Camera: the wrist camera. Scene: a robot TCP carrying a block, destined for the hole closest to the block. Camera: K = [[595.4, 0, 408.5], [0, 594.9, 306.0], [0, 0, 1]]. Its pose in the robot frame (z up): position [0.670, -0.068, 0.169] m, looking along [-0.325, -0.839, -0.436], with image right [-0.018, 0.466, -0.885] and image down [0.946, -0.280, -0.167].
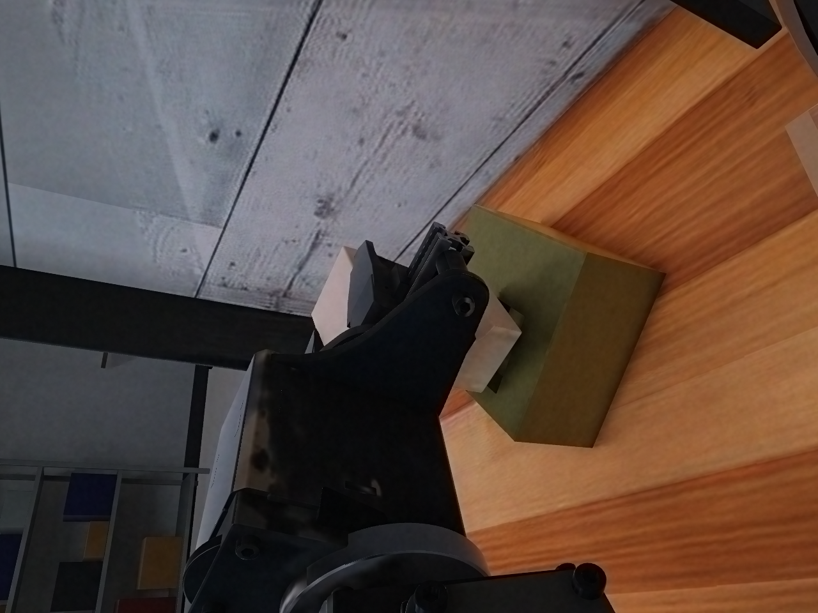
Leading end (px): (485, 338)
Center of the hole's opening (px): (489, 340)
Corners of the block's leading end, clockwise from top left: (488, 285), (523, 332), (481, 394), (452, 344)
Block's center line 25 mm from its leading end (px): (430, 327)
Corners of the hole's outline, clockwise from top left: (484, 289), (525, 316), (495, 395), (459, 360)
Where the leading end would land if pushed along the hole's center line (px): (498, 341)

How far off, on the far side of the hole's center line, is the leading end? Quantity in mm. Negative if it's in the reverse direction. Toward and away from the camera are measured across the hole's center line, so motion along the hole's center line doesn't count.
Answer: -6

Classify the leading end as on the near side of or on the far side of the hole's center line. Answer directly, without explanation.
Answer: Near side

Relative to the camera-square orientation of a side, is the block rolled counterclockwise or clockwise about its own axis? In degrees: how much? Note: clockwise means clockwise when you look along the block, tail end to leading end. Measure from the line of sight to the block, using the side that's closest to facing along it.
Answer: Clockwise, 32°

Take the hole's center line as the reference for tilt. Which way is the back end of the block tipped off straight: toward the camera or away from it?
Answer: The back end is tipped toward the camera.

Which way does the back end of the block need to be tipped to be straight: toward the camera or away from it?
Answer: The back end needs to be tipped away from the camera.

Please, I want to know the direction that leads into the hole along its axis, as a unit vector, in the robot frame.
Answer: [0.00, 0.00, -1.00]

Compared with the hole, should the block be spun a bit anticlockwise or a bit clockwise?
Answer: anticlockwise

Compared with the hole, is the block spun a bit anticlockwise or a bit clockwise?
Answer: clockwise

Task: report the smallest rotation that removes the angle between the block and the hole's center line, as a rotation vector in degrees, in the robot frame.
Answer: [5, 0, 0]

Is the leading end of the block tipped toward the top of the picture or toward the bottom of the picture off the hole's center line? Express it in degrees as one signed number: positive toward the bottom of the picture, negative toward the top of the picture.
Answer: 1
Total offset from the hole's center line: 6 mm
